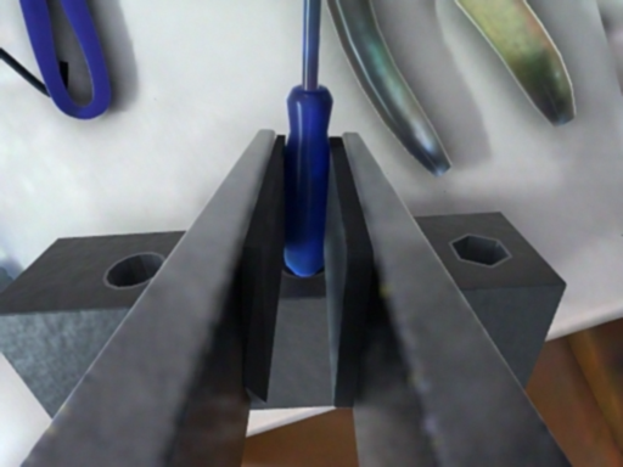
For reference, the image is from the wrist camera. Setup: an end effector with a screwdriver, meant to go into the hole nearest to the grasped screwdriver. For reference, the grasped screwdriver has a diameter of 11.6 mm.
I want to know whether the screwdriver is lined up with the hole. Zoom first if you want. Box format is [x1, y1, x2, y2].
[230, 120, 470, 360]
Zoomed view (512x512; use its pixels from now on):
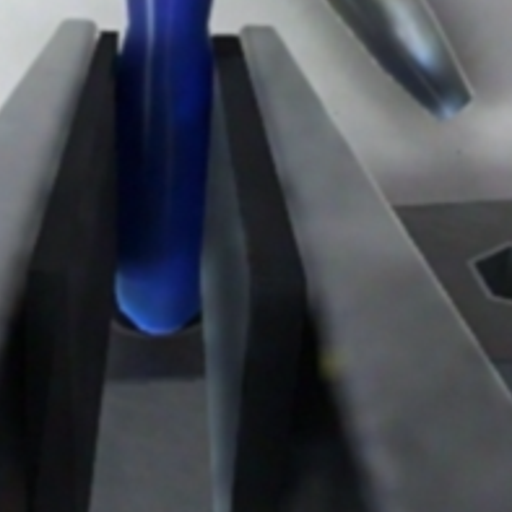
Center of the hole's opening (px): x=161, y=297
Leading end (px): x=159, y=311
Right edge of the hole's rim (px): x=219, y=292
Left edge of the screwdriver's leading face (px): x=123, y=312
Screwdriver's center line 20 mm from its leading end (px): x=163, y=192
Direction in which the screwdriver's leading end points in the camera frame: [-0.03, 0.76, 0.65]
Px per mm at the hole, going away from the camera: 4.1
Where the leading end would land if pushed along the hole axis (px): x=162, y=335

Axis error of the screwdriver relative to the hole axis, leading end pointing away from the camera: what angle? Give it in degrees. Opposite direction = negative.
9

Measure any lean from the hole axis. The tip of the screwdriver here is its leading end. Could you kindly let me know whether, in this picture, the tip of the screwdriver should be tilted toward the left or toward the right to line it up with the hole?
The tip should be tilted toward the right.

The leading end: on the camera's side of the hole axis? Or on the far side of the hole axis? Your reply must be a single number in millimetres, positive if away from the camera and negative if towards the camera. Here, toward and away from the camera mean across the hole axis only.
-8.8
